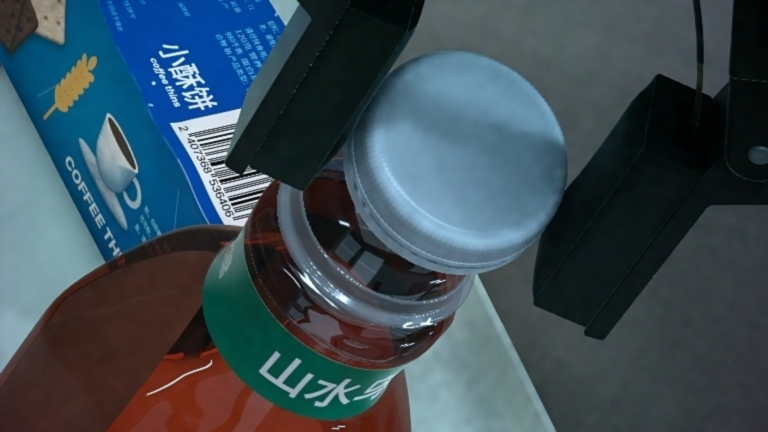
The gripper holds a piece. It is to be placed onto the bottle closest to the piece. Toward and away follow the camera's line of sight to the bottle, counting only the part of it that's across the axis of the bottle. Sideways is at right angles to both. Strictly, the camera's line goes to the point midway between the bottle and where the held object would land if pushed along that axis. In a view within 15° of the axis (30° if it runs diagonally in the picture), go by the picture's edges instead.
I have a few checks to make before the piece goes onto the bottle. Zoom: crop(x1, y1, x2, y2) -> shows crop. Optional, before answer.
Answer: crop(300, 40, 680, 420)
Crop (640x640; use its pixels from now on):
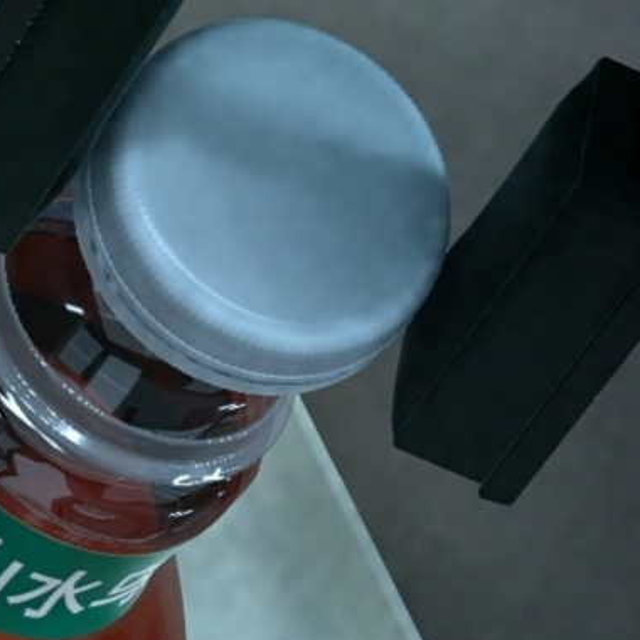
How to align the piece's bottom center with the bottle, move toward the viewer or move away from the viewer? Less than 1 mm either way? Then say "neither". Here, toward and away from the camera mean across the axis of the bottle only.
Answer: toward
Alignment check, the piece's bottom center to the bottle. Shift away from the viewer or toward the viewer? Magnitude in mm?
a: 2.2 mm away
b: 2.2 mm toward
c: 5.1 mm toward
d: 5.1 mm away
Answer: b
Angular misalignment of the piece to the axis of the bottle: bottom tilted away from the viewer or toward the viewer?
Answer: away
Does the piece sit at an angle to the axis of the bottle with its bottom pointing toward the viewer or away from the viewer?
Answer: away
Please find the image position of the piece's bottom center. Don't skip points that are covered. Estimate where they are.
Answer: (248, 221)
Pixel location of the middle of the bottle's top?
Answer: (190, 252)
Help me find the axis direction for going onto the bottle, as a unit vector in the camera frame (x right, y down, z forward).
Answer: [-0.45, 0.53, 0.72]
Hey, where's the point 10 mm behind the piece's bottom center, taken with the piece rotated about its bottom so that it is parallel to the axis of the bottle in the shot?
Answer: (291, 170)
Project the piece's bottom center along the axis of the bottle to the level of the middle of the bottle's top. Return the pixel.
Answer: (217, 256)
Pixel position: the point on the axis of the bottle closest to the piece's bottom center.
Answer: (220, 216)
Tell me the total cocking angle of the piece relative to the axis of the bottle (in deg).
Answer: 14
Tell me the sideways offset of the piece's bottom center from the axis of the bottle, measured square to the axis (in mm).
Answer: 3.4
